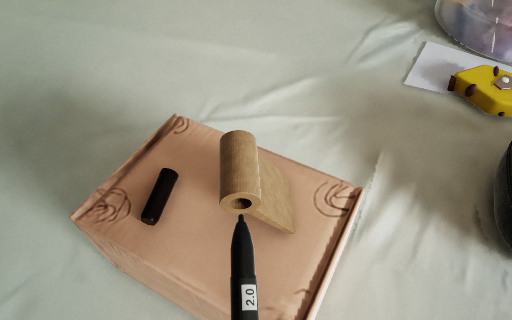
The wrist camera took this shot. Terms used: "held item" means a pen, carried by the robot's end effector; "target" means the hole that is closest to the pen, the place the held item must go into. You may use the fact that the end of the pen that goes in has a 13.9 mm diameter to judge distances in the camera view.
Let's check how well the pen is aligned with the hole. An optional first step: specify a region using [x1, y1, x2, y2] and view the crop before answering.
[180, 170, 320, 310]
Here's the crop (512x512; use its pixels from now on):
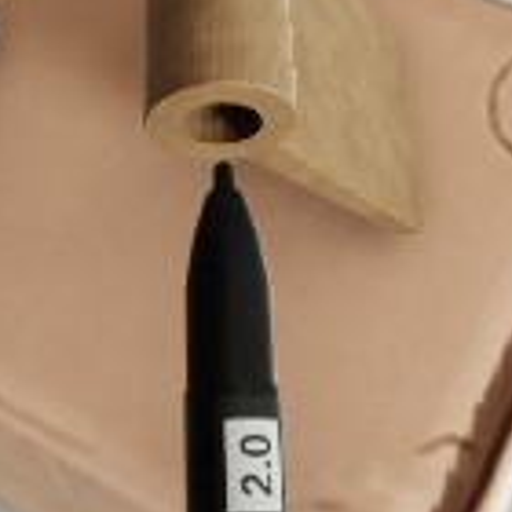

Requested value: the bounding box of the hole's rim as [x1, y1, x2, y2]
[179, 102, 263, 144]

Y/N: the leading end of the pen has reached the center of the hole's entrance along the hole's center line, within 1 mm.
No

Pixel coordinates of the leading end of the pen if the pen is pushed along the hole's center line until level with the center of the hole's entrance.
(220, 101)

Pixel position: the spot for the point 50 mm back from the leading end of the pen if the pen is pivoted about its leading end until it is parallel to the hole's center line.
(235, 467)

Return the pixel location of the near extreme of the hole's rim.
(220, 102)

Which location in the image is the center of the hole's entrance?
(221, 124)

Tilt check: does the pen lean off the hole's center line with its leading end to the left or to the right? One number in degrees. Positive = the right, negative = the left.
0

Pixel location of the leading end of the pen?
(222, 158)

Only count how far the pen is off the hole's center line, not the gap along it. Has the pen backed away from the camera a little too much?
No

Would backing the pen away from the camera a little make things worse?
No

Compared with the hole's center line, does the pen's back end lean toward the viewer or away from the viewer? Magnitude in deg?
Away, 8°

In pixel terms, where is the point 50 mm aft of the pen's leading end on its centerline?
(234, 476)

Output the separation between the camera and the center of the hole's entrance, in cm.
22.4 cm
